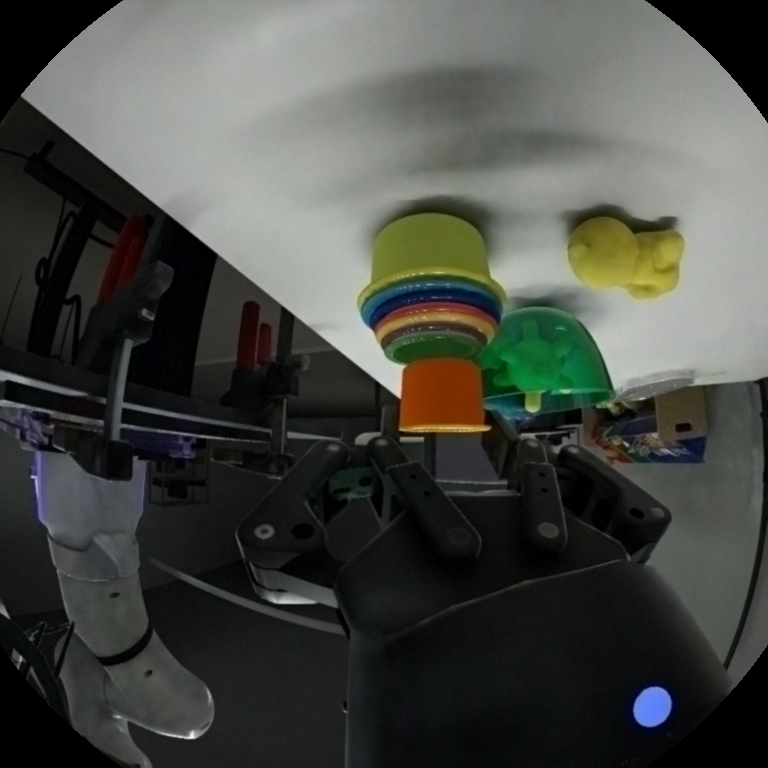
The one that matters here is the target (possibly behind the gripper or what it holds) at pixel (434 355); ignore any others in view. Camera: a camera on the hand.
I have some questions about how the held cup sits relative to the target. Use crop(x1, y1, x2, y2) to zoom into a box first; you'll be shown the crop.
crop(350, 260, 550, 460)
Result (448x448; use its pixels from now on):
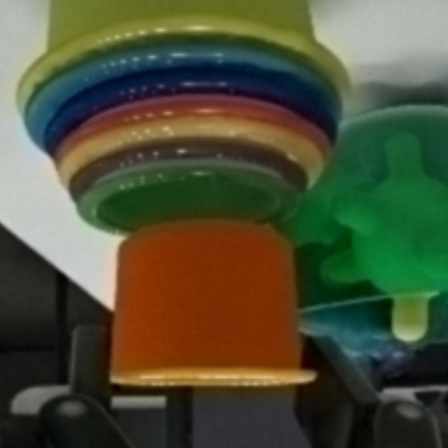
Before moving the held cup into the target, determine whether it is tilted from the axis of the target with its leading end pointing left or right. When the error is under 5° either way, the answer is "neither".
neither
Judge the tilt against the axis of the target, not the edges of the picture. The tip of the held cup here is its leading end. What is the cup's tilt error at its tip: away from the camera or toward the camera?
The tip is off by 2° toward the camera.
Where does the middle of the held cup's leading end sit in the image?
[205, 239]
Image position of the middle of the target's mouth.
[188, 214]
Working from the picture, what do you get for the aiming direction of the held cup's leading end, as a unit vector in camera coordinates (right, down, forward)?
[0.02, -0.98, 0.18]
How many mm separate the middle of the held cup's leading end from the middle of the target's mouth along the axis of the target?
7.1 mm
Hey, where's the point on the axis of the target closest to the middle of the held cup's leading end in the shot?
[189, 242]
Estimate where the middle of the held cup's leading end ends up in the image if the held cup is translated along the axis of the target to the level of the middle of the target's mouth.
[203, 211]
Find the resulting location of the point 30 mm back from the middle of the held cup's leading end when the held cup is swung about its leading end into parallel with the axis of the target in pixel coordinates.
[208, 364]
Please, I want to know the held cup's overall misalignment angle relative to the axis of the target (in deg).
2°
